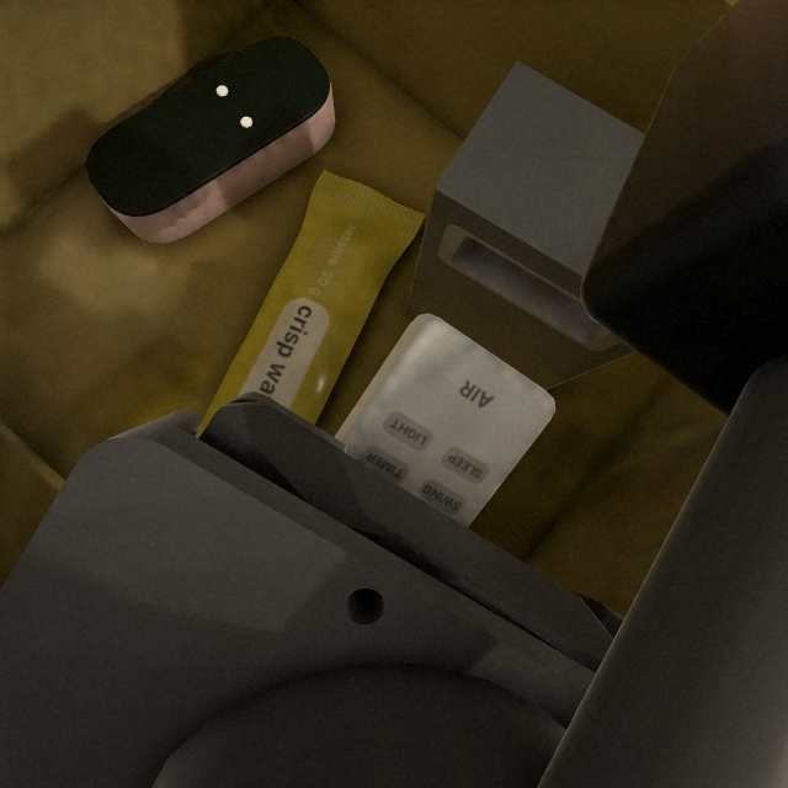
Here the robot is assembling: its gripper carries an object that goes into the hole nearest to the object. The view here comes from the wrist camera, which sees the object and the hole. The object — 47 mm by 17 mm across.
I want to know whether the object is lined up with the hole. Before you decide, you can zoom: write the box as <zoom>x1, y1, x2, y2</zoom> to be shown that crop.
<zoom>360, 170, 760, 570</zoom>
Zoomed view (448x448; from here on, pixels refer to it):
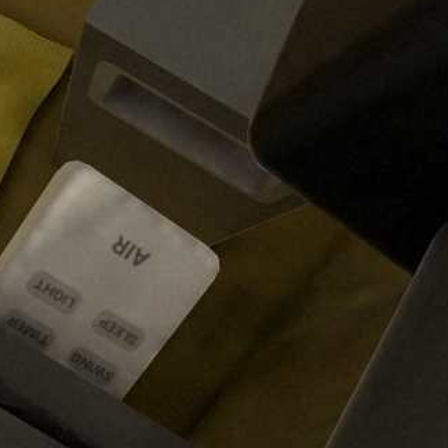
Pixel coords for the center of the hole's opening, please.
[188, 136]
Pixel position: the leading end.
[148, 206]
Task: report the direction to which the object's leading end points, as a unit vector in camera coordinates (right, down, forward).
[0.55, -0.81, -0.19]
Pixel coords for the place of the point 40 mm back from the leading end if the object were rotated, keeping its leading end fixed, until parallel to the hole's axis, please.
[67, 343]
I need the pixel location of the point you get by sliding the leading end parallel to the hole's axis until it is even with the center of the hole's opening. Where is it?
[189, 136]
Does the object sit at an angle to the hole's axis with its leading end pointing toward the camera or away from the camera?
toward
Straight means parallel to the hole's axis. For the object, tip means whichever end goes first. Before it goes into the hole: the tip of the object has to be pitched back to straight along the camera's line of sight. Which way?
Away from the lens
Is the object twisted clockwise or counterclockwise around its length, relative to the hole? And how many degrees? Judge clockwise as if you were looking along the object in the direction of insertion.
clockwise, 16°
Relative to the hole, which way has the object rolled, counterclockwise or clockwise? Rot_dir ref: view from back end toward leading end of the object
clockwise
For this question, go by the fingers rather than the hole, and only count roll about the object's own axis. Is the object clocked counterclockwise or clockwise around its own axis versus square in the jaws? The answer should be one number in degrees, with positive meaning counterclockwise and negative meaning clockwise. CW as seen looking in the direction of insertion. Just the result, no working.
-6
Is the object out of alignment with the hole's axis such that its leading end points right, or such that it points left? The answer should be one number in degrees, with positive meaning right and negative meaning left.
5
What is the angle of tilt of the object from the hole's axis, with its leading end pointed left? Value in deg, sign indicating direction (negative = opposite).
-5
